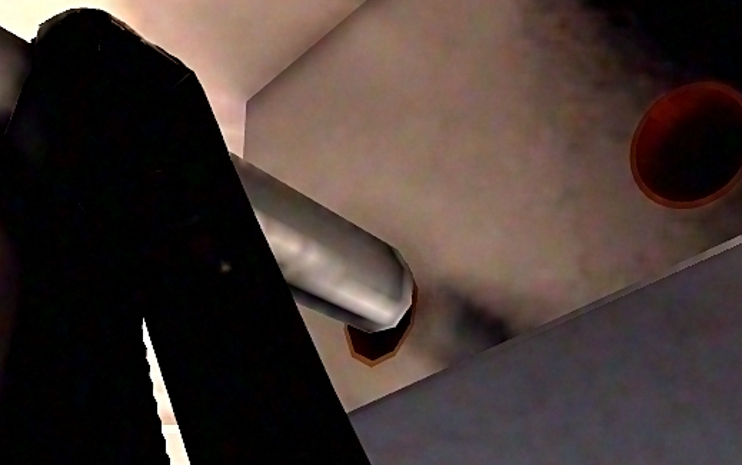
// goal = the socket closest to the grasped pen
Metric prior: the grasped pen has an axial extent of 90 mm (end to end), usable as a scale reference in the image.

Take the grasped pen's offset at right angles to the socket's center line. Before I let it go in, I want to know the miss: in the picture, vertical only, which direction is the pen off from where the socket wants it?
Up
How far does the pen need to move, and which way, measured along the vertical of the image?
2.0 mm toward the bottom
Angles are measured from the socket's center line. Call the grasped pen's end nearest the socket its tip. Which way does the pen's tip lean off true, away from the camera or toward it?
Away
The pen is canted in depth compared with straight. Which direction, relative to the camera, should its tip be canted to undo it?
Toward the camera
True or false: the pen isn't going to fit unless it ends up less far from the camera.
False
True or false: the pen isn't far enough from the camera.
True
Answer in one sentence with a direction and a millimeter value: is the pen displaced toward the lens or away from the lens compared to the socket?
It is displaced 2.9 mm toward the lens.
